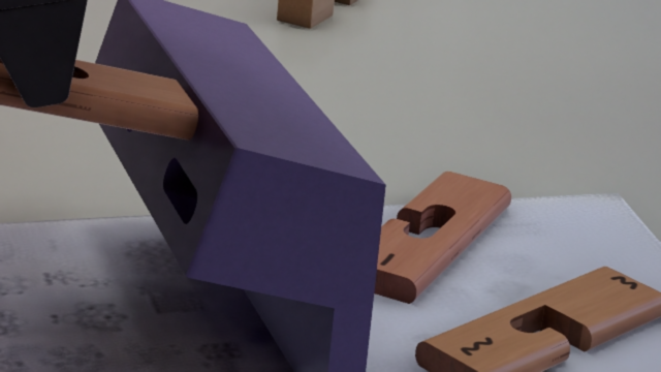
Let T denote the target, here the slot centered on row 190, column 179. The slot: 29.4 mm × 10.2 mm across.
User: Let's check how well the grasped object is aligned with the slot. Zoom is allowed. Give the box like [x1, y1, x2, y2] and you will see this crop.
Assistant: [0, 0, 360, 360]
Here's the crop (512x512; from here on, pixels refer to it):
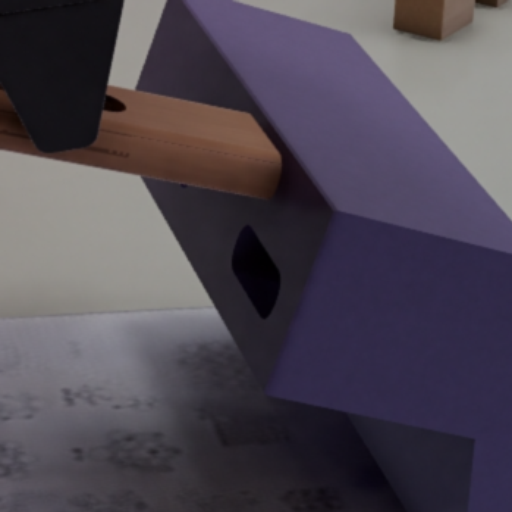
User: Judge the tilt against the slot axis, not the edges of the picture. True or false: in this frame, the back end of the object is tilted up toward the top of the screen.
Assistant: False
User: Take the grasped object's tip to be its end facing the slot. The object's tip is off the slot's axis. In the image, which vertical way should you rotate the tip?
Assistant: Down
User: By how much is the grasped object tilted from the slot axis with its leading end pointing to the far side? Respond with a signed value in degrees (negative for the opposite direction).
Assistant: -0.2
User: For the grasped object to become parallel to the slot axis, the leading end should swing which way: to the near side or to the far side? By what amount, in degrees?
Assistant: Far side, 0.2°
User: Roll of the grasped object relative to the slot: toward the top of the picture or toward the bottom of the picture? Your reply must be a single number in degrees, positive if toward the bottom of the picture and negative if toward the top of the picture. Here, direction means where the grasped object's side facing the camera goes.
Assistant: 0.1
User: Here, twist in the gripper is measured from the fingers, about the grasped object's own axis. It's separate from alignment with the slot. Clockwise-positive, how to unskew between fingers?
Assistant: +1.8°
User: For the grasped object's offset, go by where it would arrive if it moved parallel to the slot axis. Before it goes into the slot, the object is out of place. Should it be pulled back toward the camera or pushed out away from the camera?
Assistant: Pulled back
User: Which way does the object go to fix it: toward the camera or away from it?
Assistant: Toward the camera, 9.5 mm.
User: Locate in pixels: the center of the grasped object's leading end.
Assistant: (258,155)
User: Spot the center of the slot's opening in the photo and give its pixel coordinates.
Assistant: (255,271)
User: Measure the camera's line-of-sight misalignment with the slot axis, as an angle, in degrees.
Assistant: 68.5°
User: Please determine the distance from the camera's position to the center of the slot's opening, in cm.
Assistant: 49.5 cm
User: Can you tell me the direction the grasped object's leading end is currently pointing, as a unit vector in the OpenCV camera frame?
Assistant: [0.89, 0.16, 0.44]
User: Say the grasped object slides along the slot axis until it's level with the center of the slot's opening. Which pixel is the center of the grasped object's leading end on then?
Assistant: (264,157)
